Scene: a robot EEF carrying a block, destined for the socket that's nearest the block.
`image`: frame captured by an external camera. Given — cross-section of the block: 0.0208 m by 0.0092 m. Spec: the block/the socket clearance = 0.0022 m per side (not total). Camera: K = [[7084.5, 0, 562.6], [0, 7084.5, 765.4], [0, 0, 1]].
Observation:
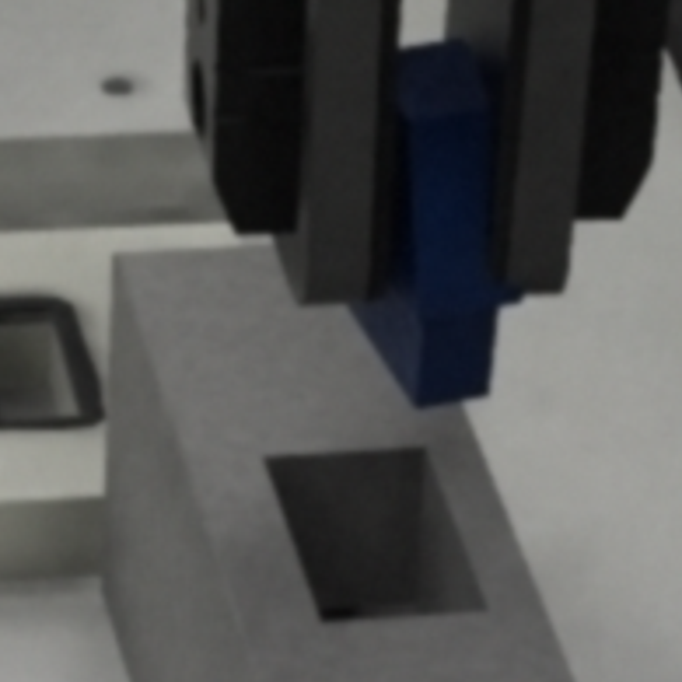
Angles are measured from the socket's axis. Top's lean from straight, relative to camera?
6° toward the camera.
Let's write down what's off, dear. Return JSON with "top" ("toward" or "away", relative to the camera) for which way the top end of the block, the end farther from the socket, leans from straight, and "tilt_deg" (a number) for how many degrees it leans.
{"top": "toward", "tilt_deg": 6}
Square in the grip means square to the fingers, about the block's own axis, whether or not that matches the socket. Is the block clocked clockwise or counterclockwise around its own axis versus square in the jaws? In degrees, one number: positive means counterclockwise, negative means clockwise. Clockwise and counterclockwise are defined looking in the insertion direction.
12
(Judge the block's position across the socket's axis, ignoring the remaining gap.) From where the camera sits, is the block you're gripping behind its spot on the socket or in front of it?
Behind
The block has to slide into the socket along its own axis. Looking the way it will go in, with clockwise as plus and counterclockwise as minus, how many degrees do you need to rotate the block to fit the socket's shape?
+11°
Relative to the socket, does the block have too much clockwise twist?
No.
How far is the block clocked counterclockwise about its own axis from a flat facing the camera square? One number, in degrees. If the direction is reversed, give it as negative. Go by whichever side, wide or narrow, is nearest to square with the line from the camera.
26
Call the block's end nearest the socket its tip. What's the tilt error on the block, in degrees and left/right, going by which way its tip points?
2° left
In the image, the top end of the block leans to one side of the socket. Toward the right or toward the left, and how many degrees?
Toward the right, 2°
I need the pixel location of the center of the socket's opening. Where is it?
(374, 532)
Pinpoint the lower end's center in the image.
(409, 338)
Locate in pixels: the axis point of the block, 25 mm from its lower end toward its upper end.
(434, 83)
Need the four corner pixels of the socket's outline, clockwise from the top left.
(262, 456), (425, 446), (489, 611), (321, 622)
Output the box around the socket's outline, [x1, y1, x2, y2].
[262, 446, 489, 622]
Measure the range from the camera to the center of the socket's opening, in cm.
57.2 cm
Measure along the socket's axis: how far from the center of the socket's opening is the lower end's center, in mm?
12.4 mm
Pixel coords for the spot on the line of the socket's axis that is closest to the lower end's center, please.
(381, 401)
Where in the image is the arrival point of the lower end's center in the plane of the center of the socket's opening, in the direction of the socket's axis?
(401, 468)
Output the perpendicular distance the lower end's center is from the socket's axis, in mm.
10.3 mm
